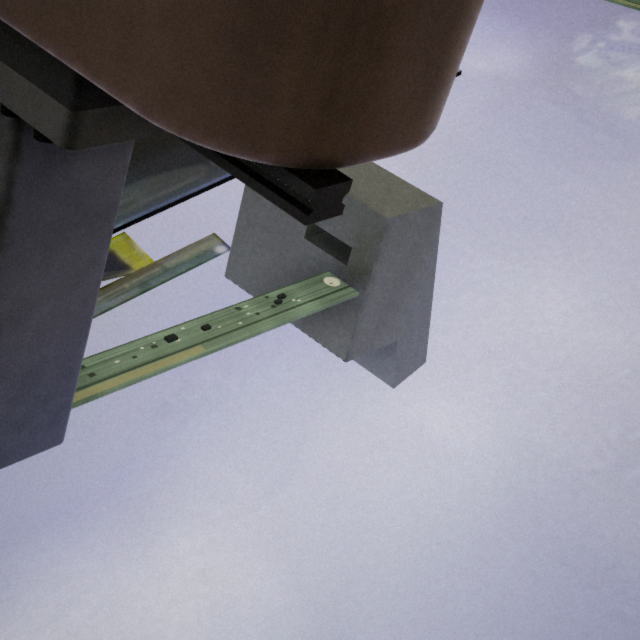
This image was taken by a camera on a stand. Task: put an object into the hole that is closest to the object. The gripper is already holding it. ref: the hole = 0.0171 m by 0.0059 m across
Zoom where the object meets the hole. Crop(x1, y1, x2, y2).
crop(220, 180, 410, 370)
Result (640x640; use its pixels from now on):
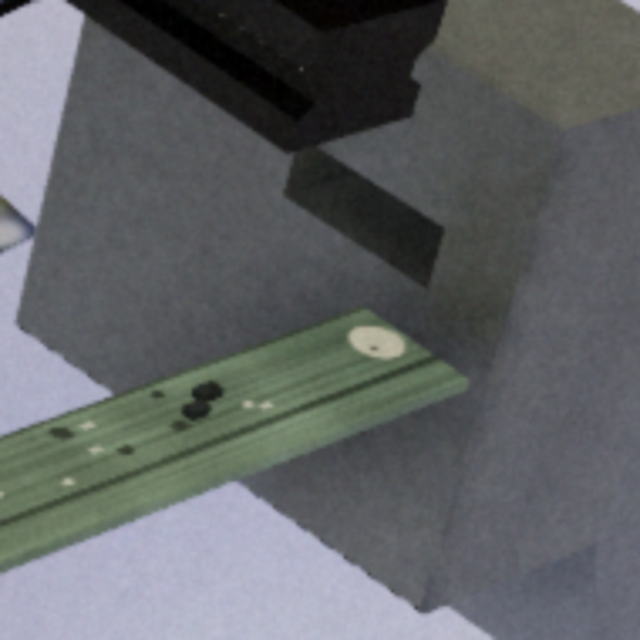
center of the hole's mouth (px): (362, 211)
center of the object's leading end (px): (414, 347)
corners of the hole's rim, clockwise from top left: (298, 135), (445, 228), (427, 289), (283, 195)
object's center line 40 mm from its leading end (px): (78, 473)
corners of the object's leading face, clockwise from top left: (363, 305), (470, 379), (466, 389), (360, 315)
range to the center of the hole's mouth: 31.5 cm
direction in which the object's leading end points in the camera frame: [0.65, -0.26, 0.71]
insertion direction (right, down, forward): [0.66, -0.24, 0.71]
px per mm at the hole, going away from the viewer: 8.7
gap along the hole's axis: 3 mm
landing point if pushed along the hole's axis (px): (435, 340)
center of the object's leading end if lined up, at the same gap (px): (341, 217)
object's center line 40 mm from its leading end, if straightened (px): (74, 462)
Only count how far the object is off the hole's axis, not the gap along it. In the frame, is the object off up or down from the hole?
down
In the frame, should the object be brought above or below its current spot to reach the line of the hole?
Above
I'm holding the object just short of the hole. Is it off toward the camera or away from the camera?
It's off toward the camera.
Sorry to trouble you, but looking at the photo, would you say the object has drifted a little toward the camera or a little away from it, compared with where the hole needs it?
toward
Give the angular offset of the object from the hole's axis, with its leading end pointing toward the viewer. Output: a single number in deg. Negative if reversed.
0
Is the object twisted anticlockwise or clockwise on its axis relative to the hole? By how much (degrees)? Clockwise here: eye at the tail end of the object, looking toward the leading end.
clockwise, 2 degrees
